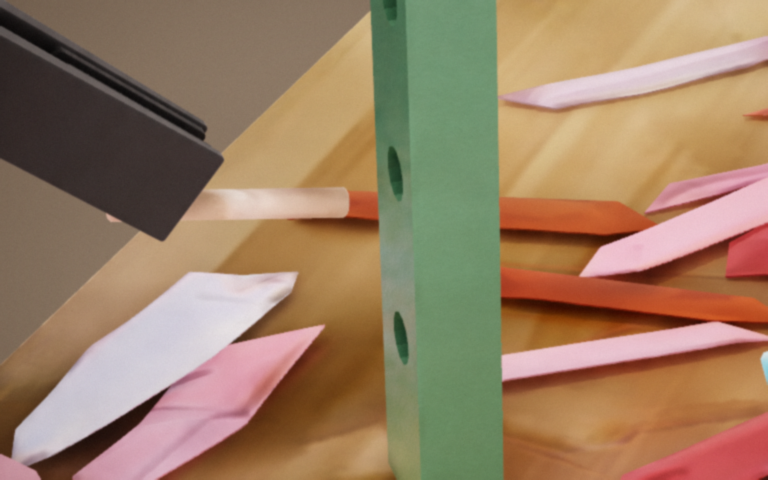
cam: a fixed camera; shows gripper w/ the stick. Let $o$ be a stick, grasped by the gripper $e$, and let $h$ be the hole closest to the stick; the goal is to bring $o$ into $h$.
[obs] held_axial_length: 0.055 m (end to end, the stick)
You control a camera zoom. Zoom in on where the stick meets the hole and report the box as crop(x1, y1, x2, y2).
crop(190, 60, 420, 290)
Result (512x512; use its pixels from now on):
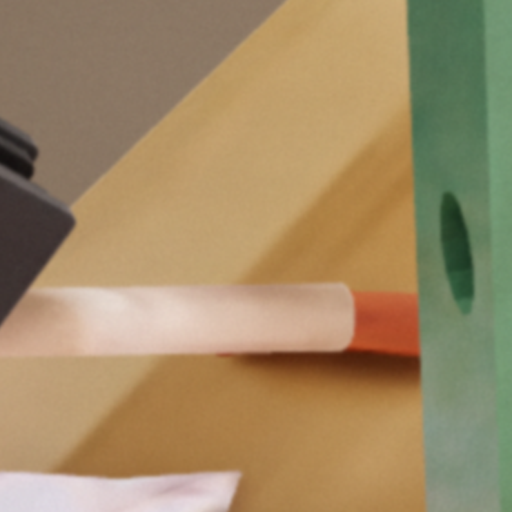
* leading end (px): (348, 317)
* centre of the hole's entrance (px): (456, 252)
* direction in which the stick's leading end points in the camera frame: [0.96, -0.02, 0.27]
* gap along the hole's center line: 11.7 mm
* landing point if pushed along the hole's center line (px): (458, 299)
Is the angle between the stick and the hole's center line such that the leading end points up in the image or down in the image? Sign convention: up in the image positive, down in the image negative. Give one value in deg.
-8
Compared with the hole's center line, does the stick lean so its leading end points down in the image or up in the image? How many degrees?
8° down
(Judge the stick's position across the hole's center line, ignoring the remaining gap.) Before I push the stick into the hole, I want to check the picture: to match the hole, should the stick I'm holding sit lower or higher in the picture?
higher
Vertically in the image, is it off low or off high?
Low
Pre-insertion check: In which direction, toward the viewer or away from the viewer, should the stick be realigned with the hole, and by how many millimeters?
Toward the viewer, 2.8 mm
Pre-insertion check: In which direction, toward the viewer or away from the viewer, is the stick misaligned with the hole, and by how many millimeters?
Away from the viewer, 2.8 mm
